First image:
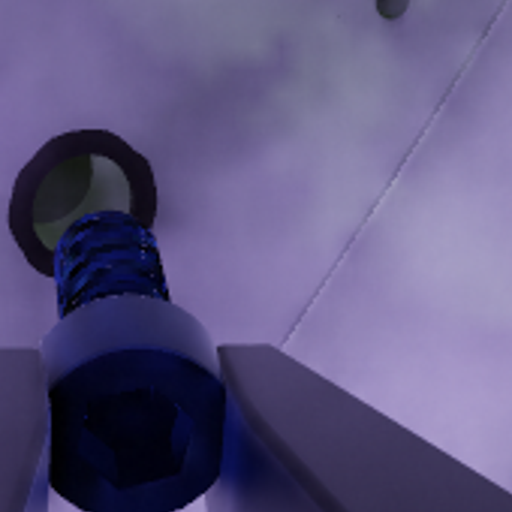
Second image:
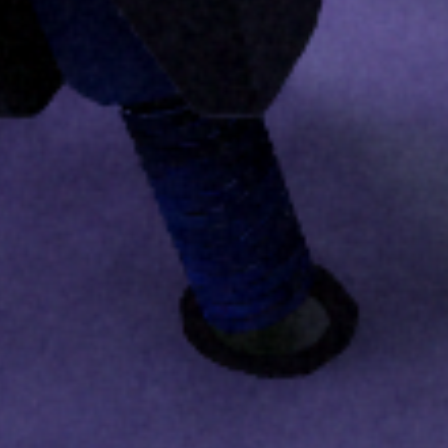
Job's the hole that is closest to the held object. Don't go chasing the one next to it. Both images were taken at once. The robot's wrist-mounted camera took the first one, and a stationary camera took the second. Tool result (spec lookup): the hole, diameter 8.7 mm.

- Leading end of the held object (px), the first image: (105, 256)
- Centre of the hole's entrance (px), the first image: (84, 207)
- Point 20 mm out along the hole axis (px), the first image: (183, 289)
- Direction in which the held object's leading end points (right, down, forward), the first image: [0.04, -0.36, 0.93]
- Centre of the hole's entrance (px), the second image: (268, 313)
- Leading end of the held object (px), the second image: (258, 291)
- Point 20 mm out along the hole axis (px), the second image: (277, 77)
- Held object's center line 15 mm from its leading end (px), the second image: (191, 113)
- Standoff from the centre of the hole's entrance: 4.3 mm
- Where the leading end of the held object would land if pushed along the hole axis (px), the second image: (256, 338)
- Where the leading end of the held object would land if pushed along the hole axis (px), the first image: (86, 239)

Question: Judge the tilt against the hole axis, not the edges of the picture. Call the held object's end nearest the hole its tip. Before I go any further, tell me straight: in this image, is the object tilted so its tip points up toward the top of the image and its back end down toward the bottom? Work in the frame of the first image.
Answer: Yes

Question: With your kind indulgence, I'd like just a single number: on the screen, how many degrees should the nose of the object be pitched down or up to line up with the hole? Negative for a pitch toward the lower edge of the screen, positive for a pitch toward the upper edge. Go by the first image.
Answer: -5°

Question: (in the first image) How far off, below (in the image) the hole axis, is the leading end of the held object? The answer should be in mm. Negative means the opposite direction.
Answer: +2.7

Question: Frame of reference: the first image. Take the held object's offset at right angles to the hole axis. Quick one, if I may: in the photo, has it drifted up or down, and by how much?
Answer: Down, 2.7 mm

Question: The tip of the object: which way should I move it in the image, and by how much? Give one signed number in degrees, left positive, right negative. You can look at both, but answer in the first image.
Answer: 17°

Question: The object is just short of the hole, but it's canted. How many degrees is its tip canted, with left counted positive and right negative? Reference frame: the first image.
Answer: -17°

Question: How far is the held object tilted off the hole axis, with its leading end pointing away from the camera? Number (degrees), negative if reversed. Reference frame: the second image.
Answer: -1

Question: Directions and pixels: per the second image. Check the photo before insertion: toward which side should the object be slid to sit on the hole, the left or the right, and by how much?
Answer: The right, 0.7 mm

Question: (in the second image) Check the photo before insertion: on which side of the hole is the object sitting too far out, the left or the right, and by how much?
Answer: The left, 0.7 mm
